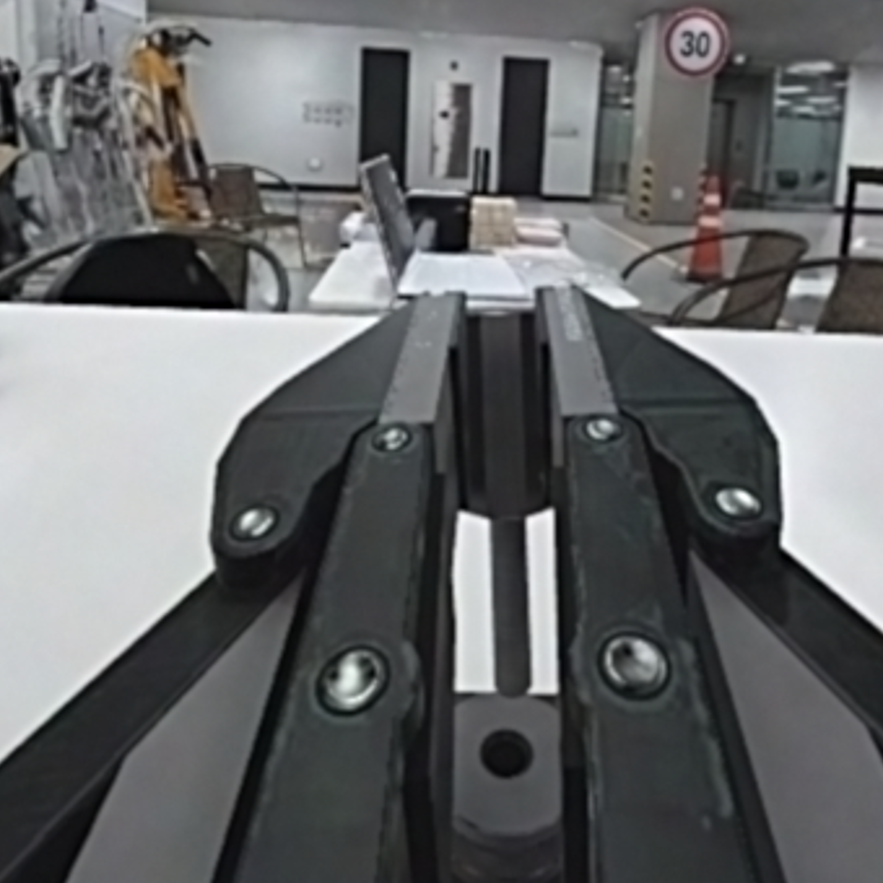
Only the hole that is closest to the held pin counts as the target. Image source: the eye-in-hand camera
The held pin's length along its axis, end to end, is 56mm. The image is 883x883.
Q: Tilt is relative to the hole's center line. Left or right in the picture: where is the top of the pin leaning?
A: Left
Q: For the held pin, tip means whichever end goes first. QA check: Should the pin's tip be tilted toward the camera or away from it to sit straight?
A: The tip should be tilted 15.7° away from the camera.
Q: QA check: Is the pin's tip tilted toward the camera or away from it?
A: The tip is tilted 15.7° toward the camera.
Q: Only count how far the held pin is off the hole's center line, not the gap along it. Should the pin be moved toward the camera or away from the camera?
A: away from the camera
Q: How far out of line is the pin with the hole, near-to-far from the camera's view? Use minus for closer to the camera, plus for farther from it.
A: -2.7 mm
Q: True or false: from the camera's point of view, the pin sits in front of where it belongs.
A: True
